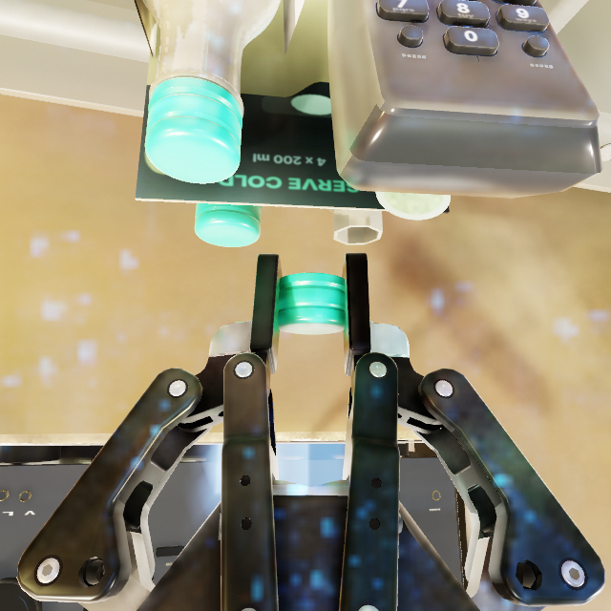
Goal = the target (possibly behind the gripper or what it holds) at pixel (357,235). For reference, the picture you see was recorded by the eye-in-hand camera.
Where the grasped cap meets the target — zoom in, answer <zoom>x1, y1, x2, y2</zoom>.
<zoom>190, 120, 480, 410</zoom>
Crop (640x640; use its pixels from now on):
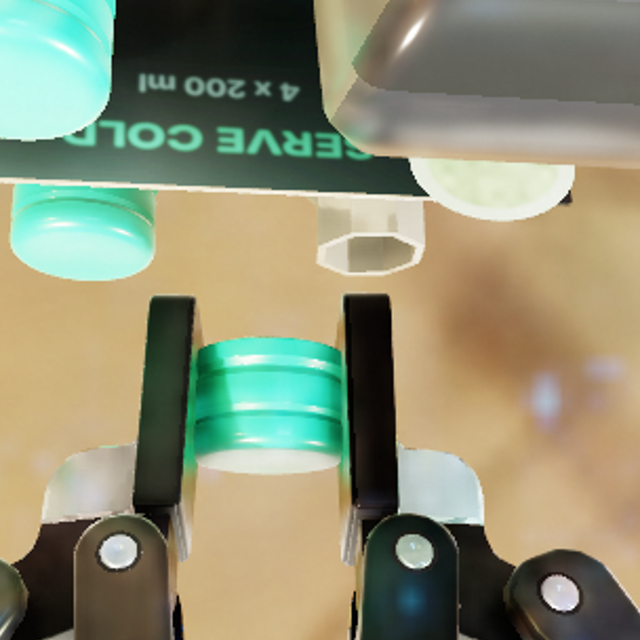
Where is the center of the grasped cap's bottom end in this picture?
(268, 360)
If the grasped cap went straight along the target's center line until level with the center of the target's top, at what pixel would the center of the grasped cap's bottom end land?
(268, 219)
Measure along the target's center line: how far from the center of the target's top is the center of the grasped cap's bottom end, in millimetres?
25 mm
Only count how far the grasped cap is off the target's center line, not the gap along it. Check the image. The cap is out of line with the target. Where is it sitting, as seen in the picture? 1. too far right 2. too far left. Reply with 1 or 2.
2
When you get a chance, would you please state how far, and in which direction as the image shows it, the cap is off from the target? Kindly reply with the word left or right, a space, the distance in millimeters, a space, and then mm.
left 17 mm
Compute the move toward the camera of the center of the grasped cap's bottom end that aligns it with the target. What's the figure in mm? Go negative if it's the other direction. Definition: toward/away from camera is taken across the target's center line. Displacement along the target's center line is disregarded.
-16
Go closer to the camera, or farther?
Farther.
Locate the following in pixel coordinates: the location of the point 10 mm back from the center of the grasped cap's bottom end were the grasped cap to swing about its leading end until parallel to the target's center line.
(268, 420)
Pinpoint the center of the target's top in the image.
(369, 255)
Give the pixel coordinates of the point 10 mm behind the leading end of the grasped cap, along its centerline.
(268, 420)
